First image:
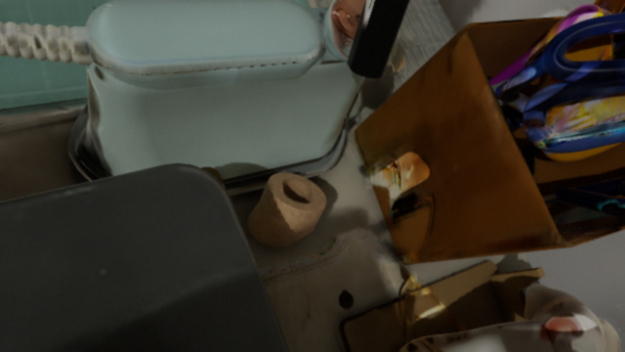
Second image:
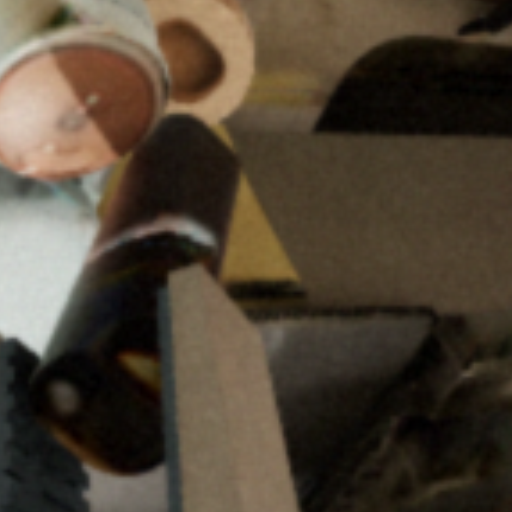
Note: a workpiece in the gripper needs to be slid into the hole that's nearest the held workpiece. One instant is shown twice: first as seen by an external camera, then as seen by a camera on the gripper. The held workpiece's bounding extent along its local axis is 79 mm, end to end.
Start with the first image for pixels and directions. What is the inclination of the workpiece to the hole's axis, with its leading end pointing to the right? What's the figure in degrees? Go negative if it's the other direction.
+7.1

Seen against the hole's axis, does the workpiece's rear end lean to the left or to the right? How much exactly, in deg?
left, 7.1°

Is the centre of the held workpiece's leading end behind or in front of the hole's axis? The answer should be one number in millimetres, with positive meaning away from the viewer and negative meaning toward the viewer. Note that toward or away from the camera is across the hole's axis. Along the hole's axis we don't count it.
-4

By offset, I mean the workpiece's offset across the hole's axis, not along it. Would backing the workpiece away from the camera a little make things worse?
No

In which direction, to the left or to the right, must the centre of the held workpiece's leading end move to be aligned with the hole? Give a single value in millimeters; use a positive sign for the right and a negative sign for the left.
-5

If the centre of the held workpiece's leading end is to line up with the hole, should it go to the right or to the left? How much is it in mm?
left, 5 mm

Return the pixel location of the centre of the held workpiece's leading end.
[363, 70]

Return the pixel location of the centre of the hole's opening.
[297, 190]

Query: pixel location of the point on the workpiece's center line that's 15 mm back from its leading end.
[374, 39]

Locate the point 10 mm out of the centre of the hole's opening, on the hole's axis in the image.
[303, 177]

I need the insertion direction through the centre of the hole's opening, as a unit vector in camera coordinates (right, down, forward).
[-0.37, 0.80, 0.47]

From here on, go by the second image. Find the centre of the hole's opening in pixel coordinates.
[182, 61]

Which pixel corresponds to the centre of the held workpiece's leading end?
[189, 159]

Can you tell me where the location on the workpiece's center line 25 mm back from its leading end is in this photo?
[169, 221]

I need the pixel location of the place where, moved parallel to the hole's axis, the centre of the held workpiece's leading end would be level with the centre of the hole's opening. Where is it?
[207, 68]

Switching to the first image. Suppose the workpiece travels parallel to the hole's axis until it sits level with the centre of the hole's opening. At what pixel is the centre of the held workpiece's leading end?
[304, 198]
